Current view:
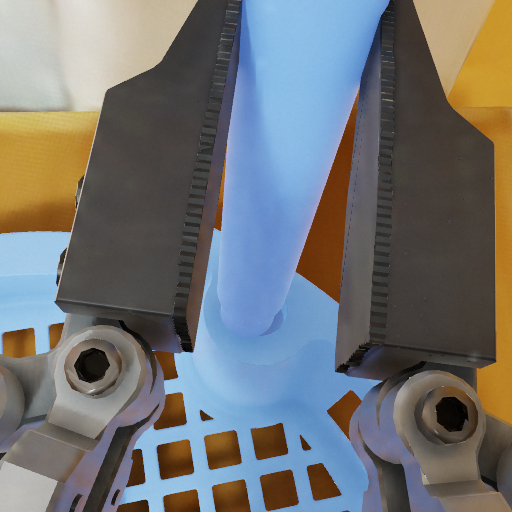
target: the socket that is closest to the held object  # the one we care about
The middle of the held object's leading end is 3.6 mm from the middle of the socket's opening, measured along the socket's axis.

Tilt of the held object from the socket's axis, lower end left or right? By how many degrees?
1° left
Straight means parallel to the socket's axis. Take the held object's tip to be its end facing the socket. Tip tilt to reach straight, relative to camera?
3° away from the camera.
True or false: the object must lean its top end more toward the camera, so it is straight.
True
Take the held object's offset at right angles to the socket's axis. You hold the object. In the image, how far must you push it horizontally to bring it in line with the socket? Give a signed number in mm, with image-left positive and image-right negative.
-4.1 mm
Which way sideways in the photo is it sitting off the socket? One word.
left
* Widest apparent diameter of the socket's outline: 55 px
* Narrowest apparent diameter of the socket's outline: 52 px
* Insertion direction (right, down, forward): [-0.06, 0.38, 0.92]
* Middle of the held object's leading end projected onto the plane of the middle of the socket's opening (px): (246, 316)
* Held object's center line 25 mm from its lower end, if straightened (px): (251, 288)
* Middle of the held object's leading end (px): (247, 313)
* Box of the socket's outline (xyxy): [232, 283, 287, 335]
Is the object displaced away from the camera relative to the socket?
No
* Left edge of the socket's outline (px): (233, 303)
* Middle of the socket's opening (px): (260, 308)
